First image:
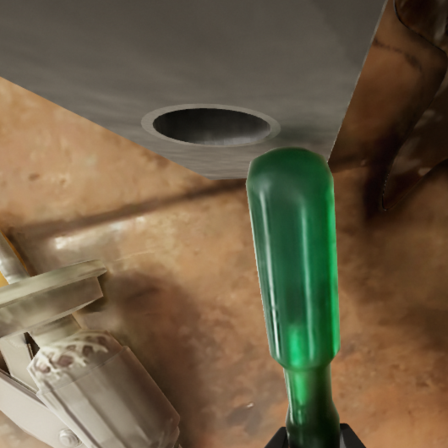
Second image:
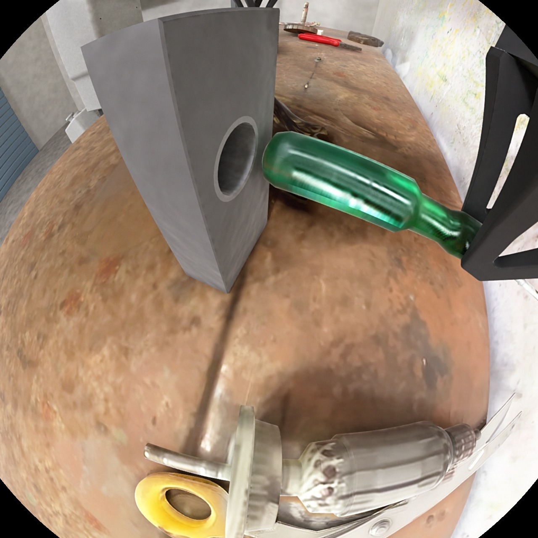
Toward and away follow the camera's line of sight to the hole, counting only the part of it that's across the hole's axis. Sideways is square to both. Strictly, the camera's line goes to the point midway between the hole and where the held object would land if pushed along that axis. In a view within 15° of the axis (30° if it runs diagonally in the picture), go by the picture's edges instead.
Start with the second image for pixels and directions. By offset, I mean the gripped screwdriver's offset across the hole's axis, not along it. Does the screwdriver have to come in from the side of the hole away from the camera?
Yes

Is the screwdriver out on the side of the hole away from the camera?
Yes

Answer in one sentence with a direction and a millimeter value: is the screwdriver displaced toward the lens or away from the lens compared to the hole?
It is displaced 17 mm away from the lens.

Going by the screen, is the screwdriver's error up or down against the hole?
The error is up on the screen.

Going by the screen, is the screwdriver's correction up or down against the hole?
The correction is down on the screen.
